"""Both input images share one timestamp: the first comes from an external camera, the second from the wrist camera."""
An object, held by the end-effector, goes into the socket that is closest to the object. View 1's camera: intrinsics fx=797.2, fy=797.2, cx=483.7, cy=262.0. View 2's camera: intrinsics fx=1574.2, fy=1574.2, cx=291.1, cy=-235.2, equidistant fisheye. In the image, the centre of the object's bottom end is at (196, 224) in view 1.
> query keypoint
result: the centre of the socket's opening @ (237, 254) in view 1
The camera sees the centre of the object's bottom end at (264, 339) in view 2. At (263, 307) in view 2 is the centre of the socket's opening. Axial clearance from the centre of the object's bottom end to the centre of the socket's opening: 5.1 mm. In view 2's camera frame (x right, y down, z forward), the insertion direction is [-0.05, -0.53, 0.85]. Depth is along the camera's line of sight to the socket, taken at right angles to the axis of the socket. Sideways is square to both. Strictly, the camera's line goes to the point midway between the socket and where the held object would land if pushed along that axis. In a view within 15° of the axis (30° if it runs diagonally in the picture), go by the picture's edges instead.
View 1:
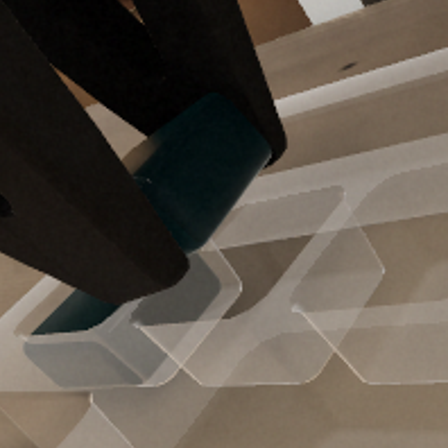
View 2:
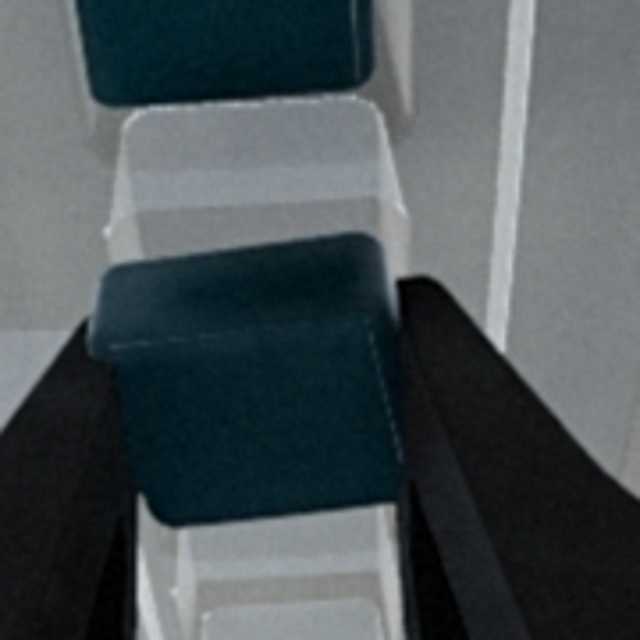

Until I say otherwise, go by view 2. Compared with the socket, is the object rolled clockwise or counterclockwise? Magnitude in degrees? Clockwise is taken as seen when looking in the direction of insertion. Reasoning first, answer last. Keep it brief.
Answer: Across its leading end, its midline runs from (129, 355) to (402, 319)
Matched to the socket, that would run from (126, 340) to (403, 334)
So it's rolled about 9° counterclockwise
Answer: counterclockwise, 9°
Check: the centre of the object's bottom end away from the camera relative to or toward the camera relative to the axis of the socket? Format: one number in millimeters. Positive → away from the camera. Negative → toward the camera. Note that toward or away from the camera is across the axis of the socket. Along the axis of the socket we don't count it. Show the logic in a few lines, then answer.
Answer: View 2: leading end at (264, 339), socket at (263, 307)
View 1: leading end at (196, 224), socket at (237, 254)
Let g be the gap along the axis, d the offset away from view 2's camera, and s the offset to the right in view 2
s ≈ 0.0 mm
In view 2 it looks 2.3 mm out along the axis: 0.78 g + 0.62 d = 2.3
In view 1 it looks 5.6 mm out along the axis: 0.93 g - 0.3 d + 0.19 s = 5.6
Solving: g = 5.1 mm, d = -2.7 mm
Answer: -2.7
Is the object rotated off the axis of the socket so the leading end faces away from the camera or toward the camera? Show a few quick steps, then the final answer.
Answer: If it were straight, the object would be seen about 53° from end-on
It's seen about 43° from end-on
Its rear end leans 53 - 43 = 10° toward the camera, so its leading end points away from the camera
Answer: away
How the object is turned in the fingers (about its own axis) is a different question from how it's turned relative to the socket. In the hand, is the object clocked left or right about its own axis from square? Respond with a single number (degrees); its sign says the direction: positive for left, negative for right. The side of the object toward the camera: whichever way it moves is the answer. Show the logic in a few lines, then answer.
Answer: Across its leading end, its midline runs from (129, 355) to (402, 319)
Square in the fingers, that would run from (125, 337) to (403, 337)
So it's rolled about 11° left
Answer: 11
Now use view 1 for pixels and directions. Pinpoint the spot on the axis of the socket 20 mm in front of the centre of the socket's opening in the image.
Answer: (126, 113)
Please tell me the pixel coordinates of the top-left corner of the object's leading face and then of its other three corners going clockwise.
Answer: (189, 202), (287, 142), (206, 252), (103, 309)
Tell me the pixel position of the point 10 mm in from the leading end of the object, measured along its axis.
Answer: (130, 161)
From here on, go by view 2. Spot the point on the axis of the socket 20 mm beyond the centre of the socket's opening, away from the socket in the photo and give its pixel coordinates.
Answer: (275, 530)
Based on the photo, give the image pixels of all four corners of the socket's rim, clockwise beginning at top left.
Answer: (99, 214), (411, 196), (406, 384), (132, 400)
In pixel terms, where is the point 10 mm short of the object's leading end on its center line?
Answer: (261, 436)
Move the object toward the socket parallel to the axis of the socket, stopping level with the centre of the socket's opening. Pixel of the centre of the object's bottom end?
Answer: (261, 285)
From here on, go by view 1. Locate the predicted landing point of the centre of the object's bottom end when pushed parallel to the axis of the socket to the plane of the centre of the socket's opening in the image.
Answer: (223, 256)
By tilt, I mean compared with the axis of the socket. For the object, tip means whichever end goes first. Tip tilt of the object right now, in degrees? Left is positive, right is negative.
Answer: -8°
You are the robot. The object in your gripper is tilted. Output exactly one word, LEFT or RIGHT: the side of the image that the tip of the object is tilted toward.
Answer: RIGHT
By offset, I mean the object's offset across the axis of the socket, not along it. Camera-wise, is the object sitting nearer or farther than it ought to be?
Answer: farther
